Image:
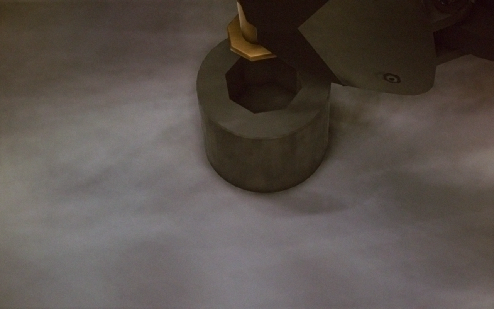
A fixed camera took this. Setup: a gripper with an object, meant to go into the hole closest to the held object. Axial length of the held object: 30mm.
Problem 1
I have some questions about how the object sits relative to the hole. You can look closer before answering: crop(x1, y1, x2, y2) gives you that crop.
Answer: crop(180, 0, 330, 150)
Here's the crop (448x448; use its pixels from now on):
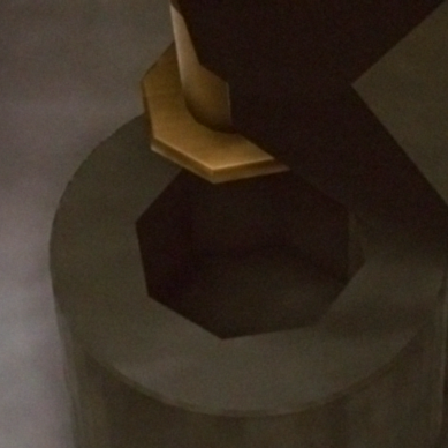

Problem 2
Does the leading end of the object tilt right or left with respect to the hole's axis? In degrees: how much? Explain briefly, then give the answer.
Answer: Leading end at [237, 105]
10 mm back along its center line: [229, 43]
If it were straight, that would be at [234, 41]
The difference has a component of 4.8 px left
At about 10.52 px/mm, that's 4.8 / 10.52 = 0.5 mm
Its upper end leans asin(0.5 / 10) = 3° that way, so its leading end points right
Final answer: Right, 3°

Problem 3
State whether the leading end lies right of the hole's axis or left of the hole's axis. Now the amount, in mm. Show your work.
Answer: Leading end at [237, 105], hole at [249, 242]
Gap along the axis ≈ 19.6 mm
Pushed straight in, it lands at [242, 222]
Its miss has a component of 6.3 px left
Scale that way ≈ 9.71 px/mm
Offset = 6.3 / 9.71 = 0.6 mm
Final answer: Left, 0.6 mm

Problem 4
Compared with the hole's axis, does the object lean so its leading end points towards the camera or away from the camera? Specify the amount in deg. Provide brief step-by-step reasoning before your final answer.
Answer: If it were straight, the object would be seen about 38° from end-on
It's seen about 36° from end-on
Its upper end leans 38 - 36 = 2° towards the camera, so its leading end points away from the camera
Final answer: Away, 2°

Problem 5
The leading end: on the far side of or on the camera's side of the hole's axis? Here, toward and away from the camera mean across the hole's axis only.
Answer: Far side

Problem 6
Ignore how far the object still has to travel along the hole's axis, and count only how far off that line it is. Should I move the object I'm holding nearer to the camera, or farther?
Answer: I should move it nearer.
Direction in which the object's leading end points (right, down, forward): [0.08, 0.49, 0.87]
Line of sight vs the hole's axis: 35°
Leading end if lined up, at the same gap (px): [244, 126]
